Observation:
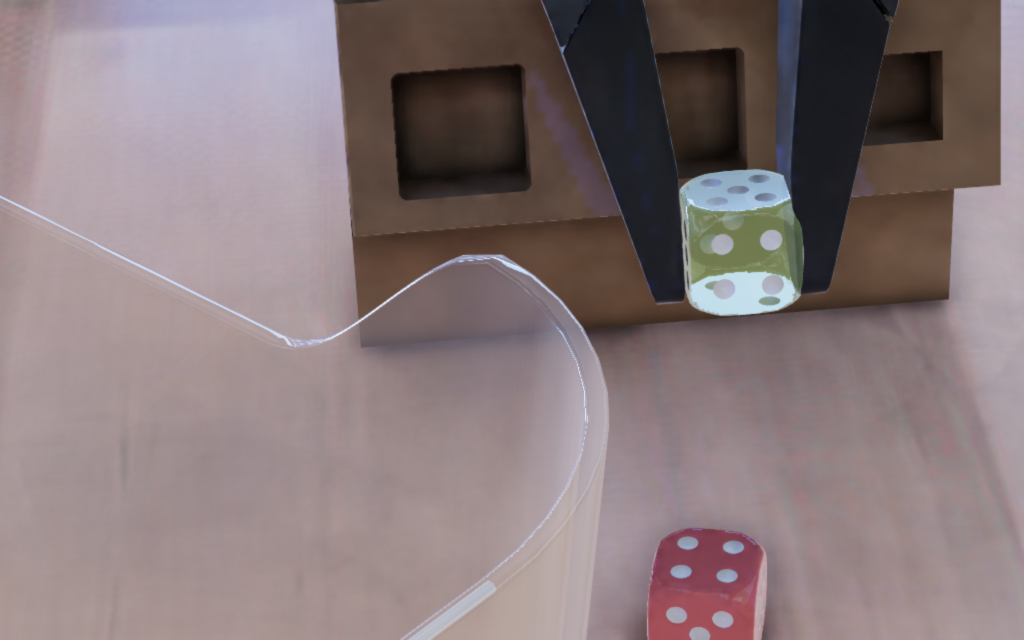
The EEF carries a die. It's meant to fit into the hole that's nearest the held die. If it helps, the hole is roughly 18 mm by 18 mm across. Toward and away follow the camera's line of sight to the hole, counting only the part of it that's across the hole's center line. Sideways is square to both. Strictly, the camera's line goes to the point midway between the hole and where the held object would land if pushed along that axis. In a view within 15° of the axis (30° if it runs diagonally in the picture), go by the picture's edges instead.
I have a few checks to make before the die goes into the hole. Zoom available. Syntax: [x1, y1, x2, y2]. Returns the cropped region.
[480, 0, 870, 390]
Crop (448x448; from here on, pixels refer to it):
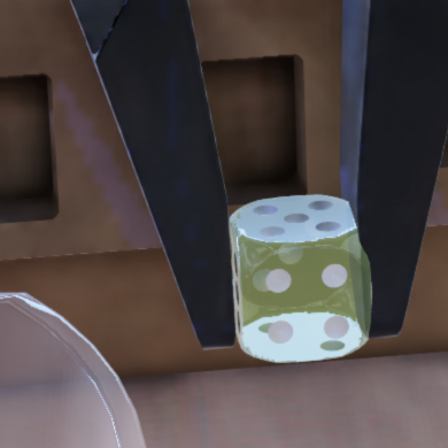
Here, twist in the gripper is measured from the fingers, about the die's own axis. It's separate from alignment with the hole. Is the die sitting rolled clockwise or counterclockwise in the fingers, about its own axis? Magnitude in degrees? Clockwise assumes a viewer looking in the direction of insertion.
clockwise, 0.7 deg
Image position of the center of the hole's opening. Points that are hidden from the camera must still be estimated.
x=229, y=133
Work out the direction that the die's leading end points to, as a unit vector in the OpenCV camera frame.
[-0.06, -0.42, 0.91]
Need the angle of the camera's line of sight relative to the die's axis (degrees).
24.2 deg
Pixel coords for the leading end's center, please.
x=290, y=252
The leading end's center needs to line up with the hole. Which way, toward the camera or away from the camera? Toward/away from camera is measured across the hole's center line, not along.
toward
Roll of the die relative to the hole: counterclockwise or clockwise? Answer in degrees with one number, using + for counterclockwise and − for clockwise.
0.9
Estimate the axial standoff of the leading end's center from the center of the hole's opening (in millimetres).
35.1 mm
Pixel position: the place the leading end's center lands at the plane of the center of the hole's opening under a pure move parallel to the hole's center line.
x=248, y=153
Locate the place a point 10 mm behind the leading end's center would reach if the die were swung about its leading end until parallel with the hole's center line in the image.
x=304, y=284
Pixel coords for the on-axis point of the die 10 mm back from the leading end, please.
x=302, y=289
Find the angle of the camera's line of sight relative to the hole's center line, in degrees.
19.2 deg
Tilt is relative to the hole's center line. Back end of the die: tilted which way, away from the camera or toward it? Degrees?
Away from the camera, 2.8°
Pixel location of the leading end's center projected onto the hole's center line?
x=270, y=231
